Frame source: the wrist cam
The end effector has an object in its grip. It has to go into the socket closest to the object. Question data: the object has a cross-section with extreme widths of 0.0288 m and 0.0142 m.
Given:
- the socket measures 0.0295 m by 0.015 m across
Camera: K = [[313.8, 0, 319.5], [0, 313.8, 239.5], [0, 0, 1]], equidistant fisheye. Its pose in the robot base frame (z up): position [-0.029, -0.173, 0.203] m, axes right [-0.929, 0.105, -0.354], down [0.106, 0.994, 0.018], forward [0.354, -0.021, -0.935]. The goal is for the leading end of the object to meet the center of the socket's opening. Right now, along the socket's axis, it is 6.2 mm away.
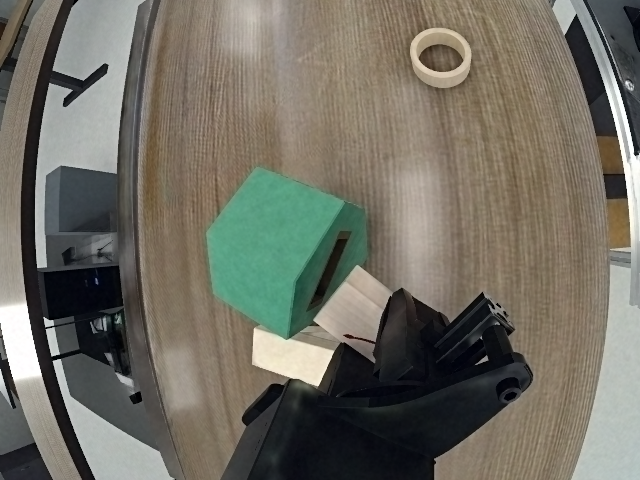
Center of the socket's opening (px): (329, 270)
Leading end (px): (334, 293)
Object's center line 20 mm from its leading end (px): (371, 322)
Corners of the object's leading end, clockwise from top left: (357, 263), (344, 281), (312, 320), (325, 302)
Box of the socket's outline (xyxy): [310, 238, 347, 304]
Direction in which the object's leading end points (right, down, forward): [-0.79, -0.61, 0.11]
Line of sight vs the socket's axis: 76 degrees
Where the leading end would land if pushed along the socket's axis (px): (321, 286)

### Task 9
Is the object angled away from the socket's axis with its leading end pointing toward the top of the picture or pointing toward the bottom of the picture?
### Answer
Up

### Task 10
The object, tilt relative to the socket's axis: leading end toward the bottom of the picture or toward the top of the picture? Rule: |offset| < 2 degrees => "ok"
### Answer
Up

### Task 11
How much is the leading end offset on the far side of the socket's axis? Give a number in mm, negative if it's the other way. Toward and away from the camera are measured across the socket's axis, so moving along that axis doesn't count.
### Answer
0

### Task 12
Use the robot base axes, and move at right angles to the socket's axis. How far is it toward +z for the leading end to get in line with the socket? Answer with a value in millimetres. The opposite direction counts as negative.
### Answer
-2

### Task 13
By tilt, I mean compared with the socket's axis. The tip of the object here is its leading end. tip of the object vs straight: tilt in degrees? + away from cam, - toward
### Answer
-13°

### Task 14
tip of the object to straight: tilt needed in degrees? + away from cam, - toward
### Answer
+13°

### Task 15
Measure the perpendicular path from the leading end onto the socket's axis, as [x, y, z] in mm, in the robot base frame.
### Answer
[-3.6, -6.3, -2.1]

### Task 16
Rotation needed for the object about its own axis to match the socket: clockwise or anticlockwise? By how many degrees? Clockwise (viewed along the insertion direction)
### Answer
Clockwise, 24 degrees

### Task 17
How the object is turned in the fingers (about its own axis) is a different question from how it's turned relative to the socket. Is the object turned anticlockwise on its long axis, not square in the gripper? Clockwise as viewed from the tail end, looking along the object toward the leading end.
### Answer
Yes

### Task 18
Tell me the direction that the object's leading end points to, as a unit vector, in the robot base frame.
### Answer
[0.71, -0.69, 0.16]
